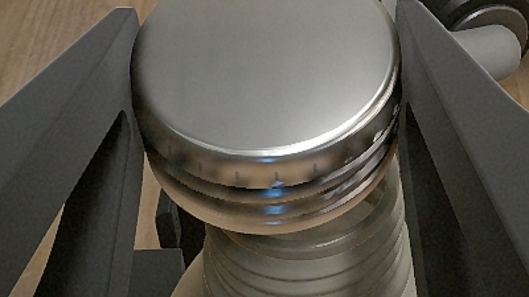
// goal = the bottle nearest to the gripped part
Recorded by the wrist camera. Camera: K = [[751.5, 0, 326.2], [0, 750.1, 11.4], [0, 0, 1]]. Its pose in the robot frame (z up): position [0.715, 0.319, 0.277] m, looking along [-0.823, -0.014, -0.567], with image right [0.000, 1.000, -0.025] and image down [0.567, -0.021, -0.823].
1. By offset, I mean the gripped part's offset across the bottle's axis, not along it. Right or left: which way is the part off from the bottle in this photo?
It's off to the left.

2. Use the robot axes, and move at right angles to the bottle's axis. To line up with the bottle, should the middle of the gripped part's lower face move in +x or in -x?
-x

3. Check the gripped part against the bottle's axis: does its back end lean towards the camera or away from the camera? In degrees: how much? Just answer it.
Towards, 11°

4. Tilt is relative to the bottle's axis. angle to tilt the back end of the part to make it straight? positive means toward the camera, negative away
-11°

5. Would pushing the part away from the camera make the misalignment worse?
No

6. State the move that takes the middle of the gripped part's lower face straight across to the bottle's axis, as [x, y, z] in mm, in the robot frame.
[-4.9, 3.7, 0.0]

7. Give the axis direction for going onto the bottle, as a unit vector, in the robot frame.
[0.00, 0.00, -1.00]

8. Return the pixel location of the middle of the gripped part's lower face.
(272, 118)

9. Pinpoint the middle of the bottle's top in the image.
(302, 169)

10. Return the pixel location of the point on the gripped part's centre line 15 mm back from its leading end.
(266, 53)

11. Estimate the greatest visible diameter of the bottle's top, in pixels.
196 px

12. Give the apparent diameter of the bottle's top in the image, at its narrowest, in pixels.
144 px

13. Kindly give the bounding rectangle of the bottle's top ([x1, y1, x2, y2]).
[203, 104, 399, 249]

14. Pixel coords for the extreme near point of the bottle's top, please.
(309, 249)

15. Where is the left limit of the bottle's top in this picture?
(203, 177)

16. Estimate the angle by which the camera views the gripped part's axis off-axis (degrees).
37°

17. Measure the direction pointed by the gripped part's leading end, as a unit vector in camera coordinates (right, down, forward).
[0.00, 0.70, 0.71]

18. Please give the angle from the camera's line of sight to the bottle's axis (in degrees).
44°

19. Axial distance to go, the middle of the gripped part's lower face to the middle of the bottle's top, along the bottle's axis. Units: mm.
16.2 mm

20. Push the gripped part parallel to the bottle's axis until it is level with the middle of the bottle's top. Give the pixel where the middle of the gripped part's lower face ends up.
(279, 191)
